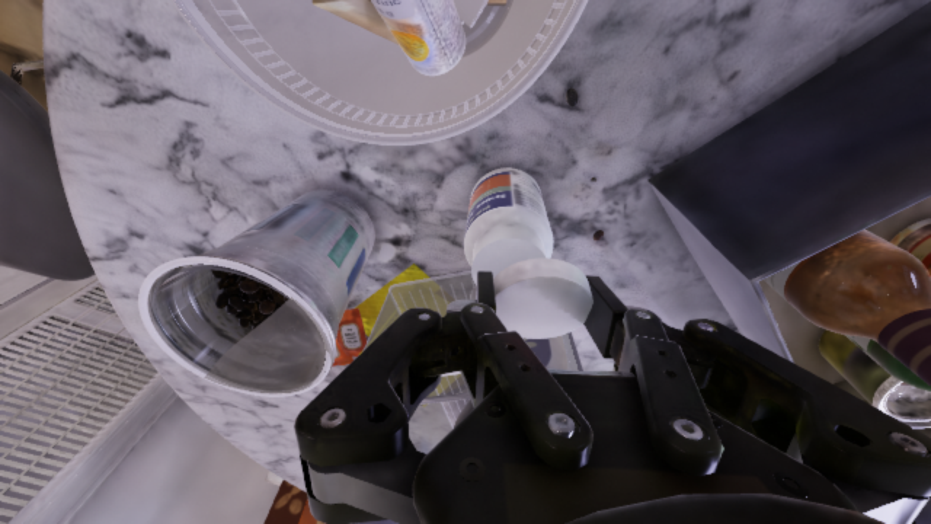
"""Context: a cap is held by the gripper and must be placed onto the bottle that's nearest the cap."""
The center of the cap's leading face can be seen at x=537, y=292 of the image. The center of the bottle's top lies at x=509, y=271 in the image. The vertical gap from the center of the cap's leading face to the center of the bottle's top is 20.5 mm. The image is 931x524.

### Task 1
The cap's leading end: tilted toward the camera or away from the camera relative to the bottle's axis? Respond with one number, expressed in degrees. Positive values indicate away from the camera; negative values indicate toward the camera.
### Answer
-12
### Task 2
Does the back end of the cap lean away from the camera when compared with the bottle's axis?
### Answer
yes
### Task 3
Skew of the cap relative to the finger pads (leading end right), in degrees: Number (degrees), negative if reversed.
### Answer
1
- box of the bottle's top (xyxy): [471, 238, 548, 301]
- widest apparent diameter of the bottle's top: 78 px
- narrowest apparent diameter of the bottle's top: 63 px
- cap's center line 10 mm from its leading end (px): x=539, y=310
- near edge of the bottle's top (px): x=505, y=238
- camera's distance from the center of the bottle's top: 18.5 cm
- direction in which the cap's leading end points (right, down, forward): [0.05, -0.71, 0.70]
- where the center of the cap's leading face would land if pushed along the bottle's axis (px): x=533, y=268
